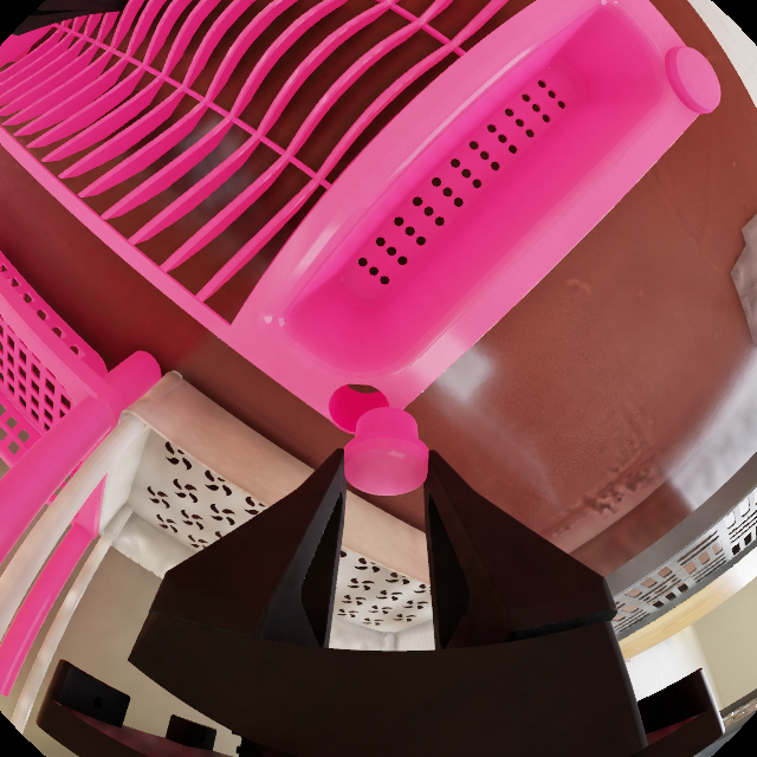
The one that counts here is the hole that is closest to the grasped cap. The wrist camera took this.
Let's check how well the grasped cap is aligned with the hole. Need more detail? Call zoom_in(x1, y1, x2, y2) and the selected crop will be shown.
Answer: zoom_in(330, 320, 510, 500)
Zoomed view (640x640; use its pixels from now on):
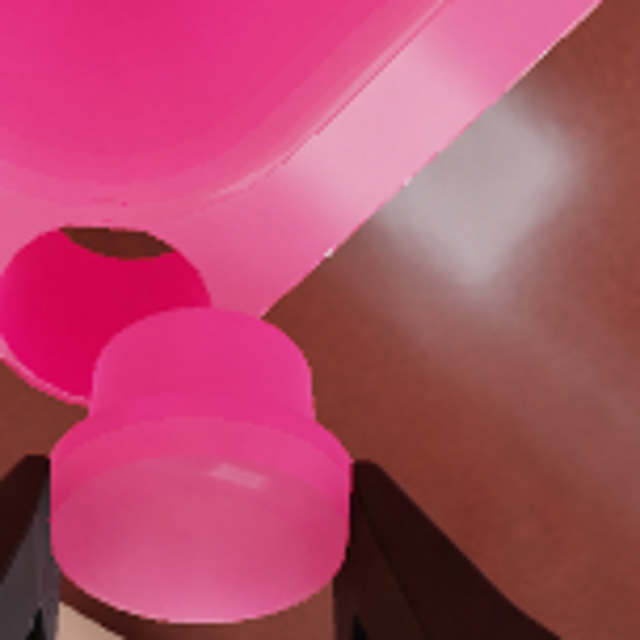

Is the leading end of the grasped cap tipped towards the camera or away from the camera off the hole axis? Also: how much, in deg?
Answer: towards, 11°

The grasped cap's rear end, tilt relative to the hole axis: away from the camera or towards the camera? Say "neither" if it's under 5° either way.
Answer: away

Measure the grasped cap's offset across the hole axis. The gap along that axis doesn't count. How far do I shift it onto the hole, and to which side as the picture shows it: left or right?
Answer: 11.1 mm to the left

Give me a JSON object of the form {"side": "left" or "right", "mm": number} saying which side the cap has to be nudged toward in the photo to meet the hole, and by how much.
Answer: {"side": "left", "mm": 11.1}
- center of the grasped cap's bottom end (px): (202, 385)
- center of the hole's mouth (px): (103, 314)
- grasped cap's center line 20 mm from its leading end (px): (198, 547)
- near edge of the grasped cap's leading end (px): (214, 308)
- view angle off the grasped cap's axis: 48°
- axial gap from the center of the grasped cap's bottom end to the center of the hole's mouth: 11.6 mm
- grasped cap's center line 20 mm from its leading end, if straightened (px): (195, 519)
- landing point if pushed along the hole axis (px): (205, 321)
